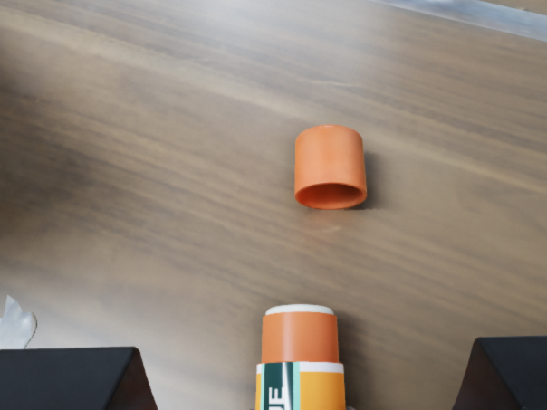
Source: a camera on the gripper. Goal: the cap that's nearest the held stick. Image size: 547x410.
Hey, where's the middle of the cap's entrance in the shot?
(330, 197)
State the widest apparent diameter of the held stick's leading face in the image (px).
67 px
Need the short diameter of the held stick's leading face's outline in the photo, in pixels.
12 px
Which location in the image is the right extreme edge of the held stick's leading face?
(333, 309)
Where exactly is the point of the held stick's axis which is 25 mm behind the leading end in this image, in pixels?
(300, 394)
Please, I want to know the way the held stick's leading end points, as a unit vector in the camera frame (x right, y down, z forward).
[0.00, -0.87, 0.49]
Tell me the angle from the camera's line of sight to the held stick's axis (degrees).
80°
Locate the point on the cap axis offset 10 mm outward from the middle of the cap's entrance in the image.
(331, 222)
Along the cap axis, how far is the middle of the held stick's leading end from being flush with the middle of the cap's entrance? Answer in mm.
41.0 mm
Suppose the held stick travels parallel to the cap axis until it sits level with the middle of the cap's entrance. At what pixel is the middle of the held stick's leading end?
(299, 197)
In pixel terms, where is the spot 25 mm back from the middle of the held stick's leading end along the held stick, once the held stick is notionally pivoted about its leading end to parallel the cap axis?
(299, 394)
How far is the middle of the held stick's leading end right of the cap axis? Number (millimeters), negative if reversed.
-11.7
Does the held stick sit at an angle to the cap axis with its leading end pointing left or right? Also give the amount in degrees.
left, 1°
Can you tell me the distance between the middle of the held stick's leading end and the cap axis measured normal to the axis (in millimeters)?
11.7 mm
